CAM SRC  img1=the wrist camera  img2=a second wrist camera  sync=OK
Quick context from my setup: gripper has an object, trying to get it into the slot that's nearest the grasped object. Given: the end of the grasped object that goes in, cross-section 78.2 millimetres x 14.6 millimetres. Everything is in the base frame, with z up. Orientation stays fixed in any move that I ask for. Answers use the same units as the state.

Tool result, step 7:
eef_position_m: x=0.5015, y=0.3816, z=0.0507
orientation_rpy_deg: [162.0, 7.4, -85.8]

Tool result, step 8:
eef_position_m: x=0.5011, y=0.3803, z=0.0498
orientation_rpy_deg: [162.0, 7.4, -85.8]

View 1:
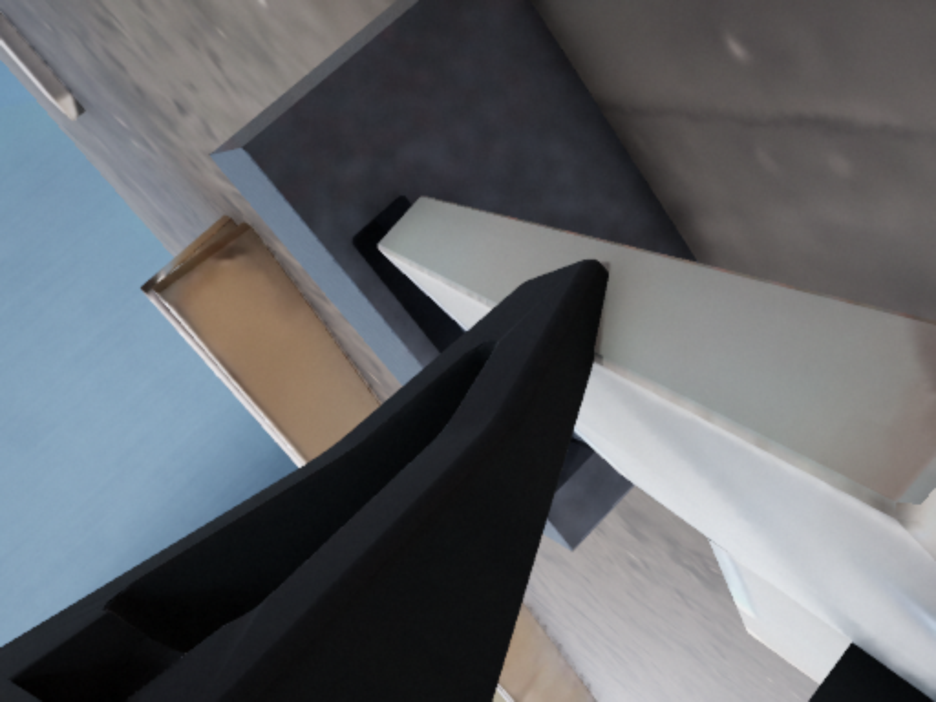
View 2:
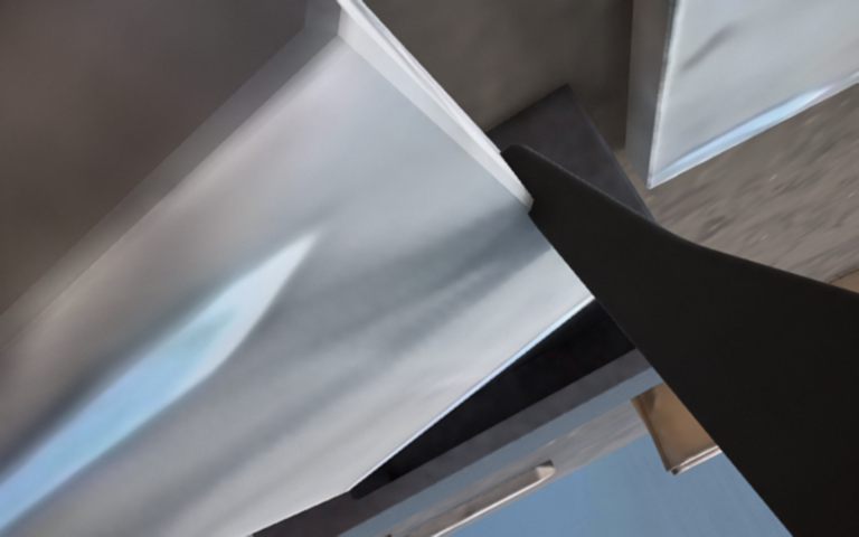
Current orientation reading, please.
[162.0, 7.4, -85.8]
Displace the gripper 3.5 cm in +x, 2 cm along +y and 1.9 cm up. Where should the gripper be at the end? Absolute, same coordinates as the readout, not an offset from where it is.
x=0.5361, y=0.4003, z=0.0688
